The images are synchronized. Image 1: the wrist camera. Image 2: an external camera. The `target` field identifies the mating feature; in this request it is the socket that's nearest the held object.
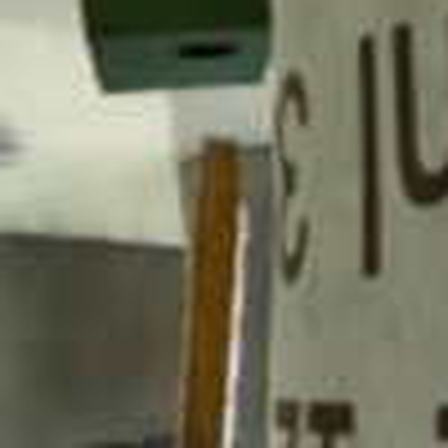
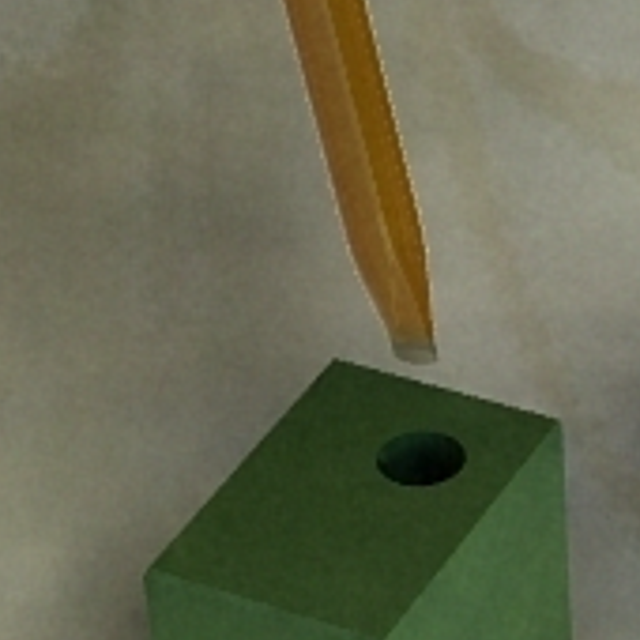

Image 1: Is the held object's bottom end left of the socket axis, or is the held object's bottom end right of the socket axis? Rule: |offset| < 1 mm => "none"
none
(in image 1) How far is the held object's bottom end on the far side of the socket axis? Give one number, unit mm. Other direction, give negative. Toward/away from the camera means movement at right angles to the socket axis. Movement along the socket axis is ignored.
+0.5
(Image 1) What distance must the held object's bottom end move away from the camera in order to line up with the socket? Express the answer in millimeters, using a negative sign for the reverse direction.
-0.5
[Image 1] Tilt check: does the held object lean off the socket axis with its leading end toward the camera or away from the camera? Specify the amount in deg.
Toward, 2.2 degrees
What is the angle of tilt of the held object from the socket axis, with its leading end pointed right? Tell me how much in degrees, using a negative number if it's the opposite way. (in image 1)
+8.7
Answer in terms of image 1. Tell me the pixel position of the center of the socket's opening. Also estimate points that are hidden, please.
(206, 50)
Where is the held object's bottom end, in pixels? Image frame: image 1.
(221, 137)
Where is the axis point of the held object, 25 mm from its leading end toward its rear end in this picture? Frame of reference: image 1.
(208, 362)
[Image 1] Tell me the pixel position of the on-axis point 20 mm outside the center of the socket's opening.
(227, 227)
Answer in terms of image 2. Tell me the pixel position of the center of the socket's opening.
(420, 458)
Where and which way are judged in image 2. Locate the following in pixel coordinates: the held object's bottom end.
(415, 356)
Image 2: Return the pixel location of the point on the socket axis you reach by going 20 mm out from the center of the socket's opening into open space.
(405, 236)
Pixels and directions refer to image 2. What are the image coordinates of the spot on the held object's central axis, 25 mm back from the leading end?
(340, 64)
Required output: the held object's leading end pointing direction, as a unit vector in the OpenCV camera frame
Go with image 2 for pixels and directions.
[0.23, 0.82, 0.53]
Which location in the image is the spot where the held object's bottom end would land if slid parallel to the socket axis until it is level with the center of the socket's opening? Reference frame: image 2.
(423, 464)
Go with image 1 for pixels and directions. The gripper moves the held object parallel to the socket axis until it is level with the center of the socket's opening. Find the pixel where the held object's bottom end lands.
(210, 51)
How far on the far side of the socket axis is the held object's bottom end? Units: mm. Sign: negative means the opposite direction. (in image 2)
-0.7
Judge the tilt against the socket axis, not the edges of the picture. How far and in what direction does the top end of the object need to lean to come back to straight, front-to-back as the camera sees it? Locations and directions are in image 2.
2.0° toward the camera
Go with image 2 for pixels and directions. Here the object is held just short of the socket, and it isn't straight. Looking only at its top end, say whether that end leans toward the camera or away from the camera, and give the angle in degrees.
Away from the camera, 2.0°
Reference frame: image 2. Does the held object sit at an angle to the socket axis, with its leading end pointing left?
No
